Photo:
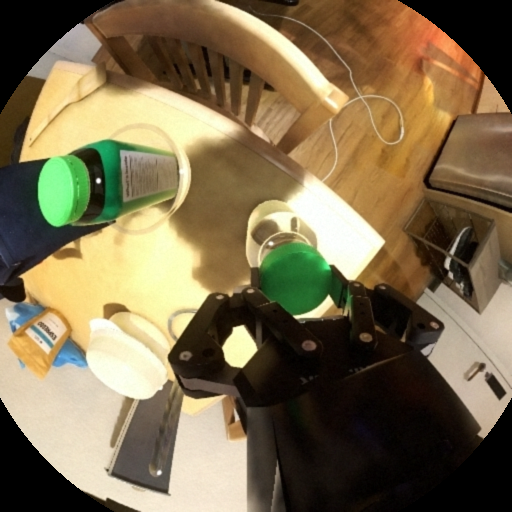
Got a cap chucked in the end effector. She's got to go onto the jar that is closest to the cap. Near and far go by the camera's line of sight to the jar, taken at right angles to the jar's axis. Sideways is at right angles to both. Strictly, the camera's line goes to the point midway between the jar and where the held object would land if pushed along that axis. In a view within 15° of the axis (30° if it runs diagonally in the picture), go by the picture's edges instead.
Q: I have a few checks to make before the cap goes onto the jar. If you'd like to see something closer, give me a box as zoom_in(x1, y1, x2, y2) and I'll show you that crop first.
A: zoom_in(220, 190, 350, 320)
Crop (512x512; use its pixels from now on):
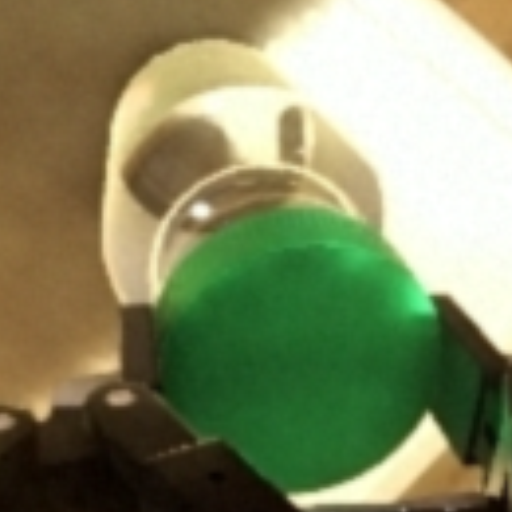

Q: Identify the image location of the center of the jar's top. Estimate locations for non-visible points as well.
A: (263, 275)

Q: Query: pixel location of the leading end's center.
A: (288, 339)

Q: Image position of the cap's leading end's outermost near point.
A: (243, 217)

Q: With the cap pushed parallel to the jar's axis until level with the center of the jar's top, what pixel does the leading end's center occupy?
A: (269, 286)

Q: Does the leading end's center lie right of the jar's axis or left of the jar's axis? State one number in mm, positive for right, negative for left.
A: 0.3

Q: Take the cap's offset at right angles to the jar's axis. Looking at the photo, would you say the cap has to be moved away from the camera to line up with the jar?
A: No

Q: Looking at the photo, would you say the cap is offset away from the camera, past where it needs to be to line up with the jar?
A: Yes

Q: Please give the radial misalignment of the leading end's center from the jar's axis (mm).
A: 3.3 mm
